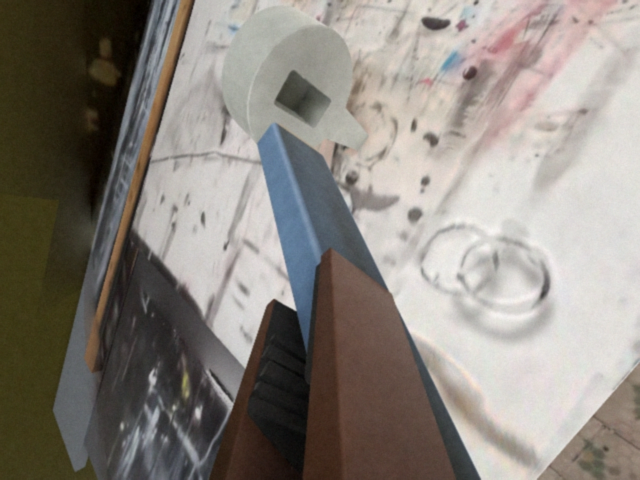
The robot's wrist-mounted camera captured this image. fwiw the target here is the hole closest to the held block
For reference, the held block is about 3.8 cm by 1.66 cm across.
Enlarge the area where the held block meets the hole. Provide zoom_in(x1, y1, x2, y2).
zoom_in(120, 10, 500, 390)
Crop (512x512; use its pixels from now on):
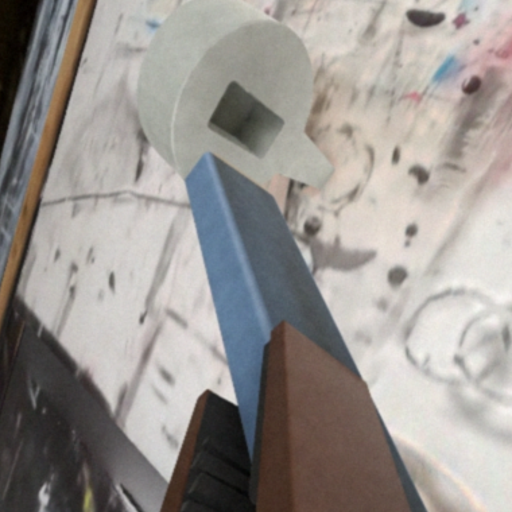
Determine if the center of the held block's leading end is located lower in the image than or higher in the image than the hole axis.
lower
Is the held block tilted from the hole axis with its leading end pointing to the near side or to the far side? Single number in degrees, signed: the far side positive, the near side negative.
+20
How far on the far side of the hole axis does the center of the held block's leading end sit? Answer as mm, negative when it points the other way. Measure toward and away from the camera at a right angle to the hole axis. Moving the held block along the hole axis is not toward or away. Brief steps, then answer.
Leading end at (229, 184), hole at (248, 124)
Gap along the axis ≈ 27.1 mm
Pushed straight in, it lands at (196, 152)
Its miss has a component of 26.8 px to the near side
Scale that way ≈ 1.64 px/mm
Offset = 26.8 / 1.64 = 16.3 mm
Answer: -16.3
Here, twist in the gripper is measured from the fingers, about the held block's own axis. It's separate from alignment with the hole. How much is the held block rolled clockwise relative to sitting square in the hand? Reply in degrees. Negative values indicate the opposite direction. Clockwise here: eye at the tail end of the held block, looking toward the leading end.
0
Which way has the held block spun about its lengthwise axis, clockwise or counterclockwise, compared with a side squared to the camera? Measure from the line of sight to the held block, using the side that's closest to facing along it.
counterclockwise
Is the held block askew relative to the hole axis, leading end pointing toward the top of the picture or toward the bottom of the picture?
up
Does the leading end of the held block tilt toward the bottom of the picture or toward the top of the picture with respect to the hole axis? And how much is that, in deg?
up, 12°
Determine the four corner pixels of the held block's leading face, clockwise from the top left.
(210, 149), (267, 189), (245, 213), (188, 179)
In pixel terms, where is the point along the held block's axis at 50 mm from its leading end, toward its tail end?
(258, 262)
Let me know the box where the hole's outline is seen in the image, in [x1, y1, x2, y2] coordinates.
[205, 78, 286, 160]
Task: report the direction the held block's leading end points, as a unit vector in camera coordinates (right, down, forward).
[-0.27, -0.75, 0.61]
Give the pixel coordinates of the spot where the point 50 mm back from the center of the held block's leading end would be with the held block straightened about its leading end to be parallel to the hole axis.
(305, 256)
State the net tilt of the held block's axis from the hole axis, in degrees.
23°
